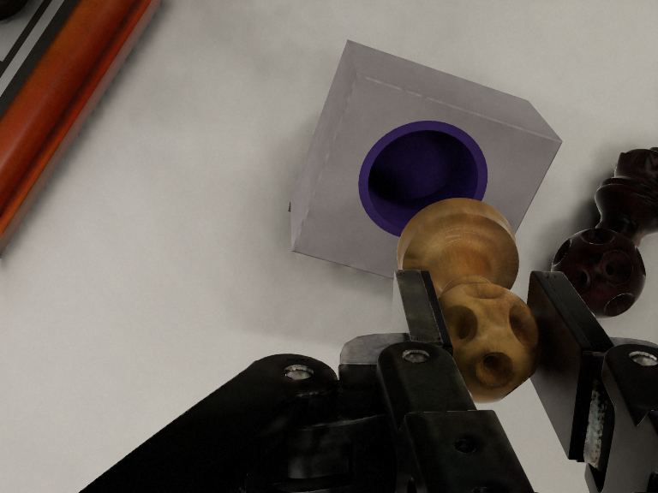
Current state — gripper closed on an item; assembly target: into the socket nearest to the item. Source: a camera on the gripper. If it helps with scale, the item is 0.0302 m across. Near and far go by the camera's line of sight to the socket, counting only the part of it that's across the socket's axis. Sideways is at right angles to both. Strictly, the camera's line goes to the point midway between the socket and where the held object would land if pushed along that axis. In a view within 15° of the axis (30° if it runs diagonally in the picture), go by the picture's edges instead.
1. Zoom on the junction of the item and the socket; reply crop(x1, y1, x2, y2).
crop(248, 80, 658, 490)
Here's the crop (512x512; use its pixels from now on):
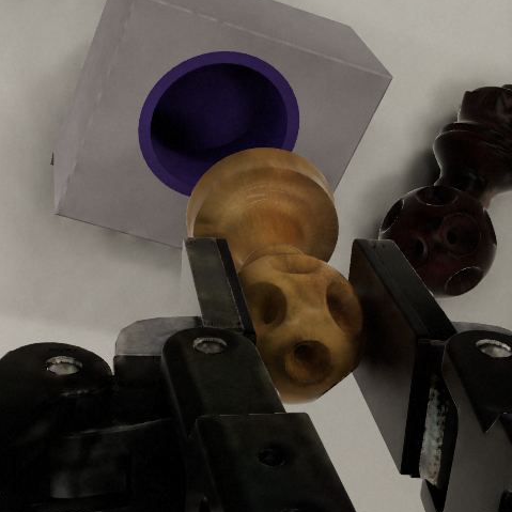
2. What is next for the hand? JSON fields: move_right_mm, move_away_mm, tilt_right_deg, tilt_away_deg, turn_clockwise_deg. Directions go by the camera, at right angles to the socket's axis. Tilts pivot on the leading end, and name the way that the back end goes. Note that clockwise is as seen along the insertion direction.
{"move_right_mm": -1.6, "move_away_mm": -4.3, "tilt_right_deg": 2, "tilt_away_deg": 5, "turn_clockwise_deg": 0}
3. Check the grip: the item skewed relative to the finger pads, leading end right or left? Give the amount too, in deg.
right, 1°
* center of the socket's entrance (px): [218, 128]
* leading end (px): [259, 214]
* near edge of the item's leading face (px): [235, 150]
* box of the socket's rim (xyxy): [150, 63, 287, 189]
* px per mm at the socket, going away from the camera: 3.8
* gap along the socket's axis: 36 mm
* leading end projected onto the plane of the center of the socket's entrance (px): [231, 141]
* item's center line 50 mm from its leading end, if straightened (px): [317, 364]
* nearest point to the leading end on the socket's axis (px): [245, 200]
